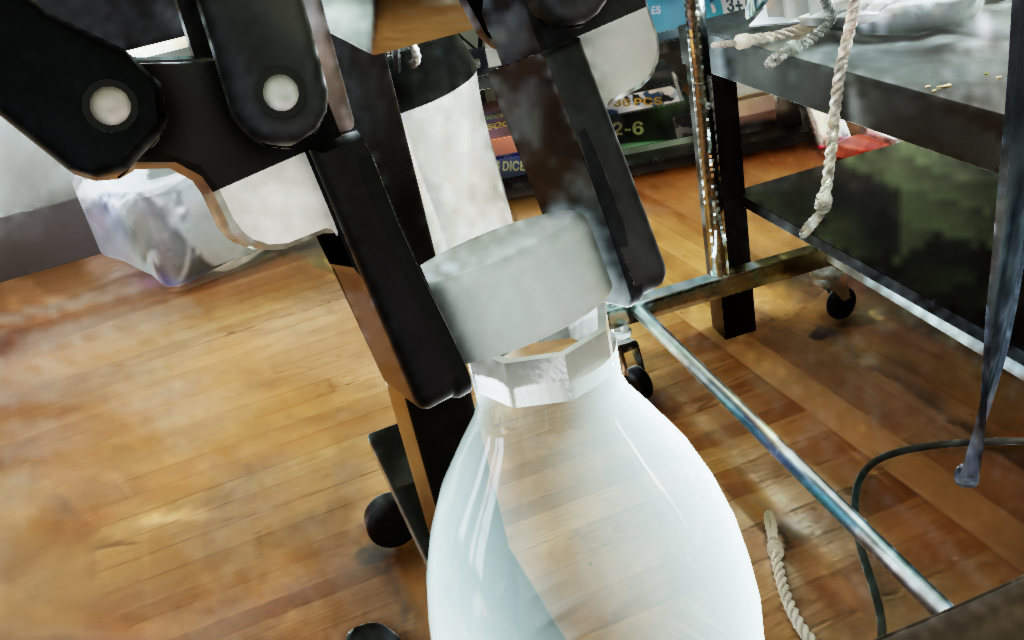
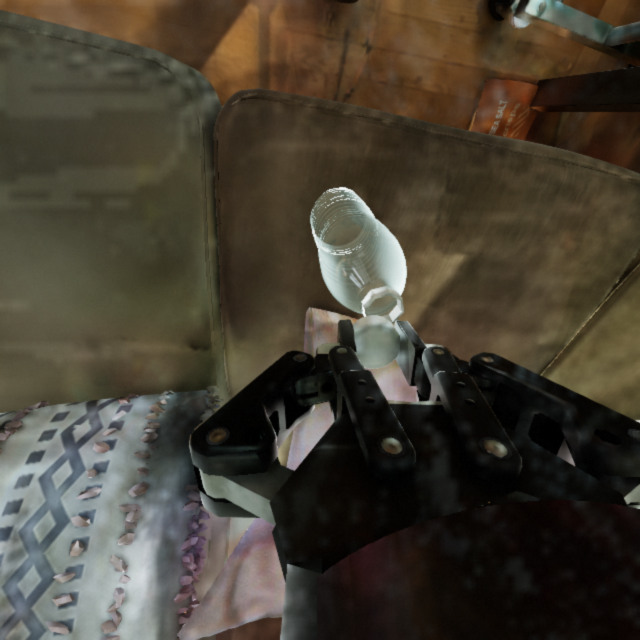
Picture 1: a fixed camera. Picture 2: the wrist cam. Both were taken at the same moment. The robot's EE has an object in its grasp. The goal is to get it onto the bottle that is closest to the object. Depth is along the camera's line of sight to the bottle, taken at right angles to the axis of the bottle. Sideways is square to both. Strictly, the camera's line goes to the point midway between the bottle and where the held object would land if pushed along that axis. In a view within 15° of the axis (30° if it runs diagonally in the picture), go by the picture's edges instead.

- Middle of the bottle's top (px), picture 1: [536, 325]
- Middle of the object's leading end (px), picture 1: [518, 320]
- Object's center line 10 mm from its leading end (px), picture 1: [493, 258]
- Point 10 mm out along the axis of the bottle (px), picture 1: [525, 270]
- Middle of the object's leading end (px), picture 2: [371, 338]
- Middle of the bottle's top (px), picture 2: [384, 310]
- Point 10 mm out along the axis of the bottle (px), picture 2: [389, 320]
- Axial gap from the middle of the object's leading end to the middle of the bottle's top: 8.8 mm
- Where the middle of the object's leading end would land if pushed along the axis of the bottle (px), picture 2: [368, 328]
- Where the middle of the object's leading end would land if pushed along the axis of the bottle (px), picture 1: [529, 372]

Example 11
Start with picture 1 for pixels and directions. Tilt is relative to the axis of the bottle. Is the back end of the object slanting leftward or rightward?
It slants leftward.

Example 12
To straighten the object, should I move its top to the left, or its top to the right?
Top to the right

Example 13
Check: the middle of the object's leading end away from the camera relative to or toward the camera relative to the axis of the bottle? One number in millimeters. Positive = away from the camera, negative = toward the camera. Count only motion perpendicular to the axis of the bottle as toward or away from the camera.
-15.3

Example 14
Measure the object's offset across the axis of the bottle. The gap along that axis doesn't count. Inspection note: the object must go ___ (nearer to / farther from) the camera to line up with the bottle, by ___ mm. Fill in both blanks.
Farther from, 15.3 mm

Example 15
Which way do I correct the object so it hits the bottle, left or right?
right

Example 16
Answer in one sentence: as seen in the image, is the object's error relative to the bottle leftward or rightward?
Its error is leftward.

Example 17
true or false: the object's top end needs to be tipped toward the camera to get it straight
true

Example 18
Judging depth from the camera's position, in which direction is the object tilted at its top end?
Away from the camera's position
